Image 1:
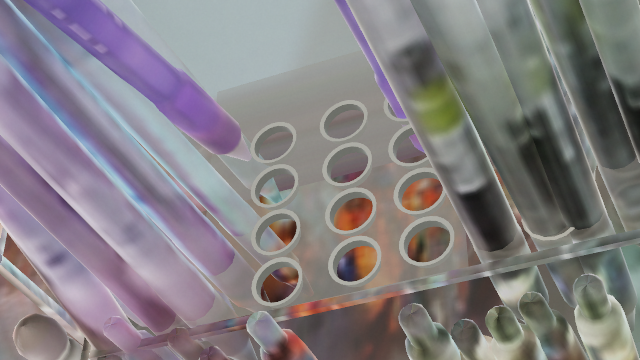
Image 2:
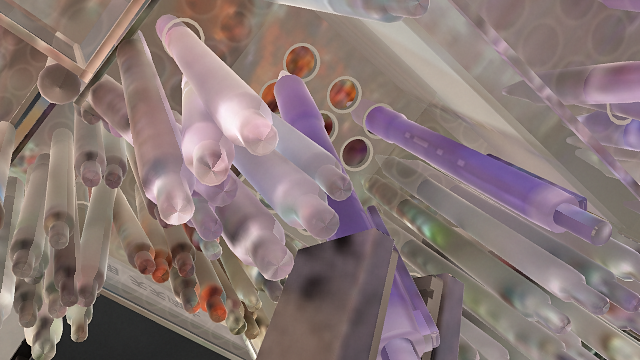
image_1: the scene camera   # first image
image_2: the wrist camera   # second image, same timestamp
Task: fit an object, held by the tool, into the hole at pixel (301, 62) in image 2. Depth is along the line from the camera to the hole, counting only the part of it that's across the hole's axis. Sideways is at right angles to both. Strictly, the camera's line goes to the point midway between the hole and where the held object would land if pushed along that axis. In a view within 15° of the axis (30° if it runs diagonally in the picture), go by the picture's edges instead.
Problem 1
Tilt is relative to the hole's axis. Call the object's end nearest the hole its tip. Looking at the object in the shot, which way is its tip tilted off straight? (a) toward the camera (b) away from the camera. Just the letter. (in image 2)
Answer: b

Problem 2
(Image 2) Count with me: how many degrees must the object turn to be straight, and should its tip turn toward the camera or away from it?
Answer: 3 degrees, toward the camera.

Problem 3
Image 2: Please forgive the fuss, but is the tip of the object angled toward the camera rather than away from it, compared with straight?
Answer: No

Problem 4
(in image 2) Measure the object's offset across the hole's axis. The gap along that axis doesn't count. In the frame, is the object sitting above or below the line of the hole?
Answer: Below

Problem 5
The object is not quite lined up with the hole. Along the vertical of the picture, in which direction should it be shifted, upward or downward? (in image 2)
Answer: Upward

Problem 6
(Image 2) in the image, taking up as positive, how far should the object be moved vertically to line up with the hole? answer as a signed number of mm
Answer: +5.8 mm

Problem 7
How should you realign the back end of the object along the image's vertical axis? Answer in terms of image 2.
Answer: Tilt it up

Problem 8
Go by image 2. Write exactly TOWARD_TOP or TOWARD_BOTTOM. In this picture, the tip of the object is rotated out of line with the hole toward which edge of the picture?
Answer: TOWARD_TOP

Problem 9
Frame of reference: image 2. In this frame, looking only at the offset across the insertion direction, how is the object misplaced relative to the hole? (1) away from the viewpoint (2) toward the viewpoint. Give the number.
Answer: 2

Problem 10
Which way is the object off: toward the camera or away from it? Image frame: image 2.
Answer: Toward the camera, 6.3 mm.
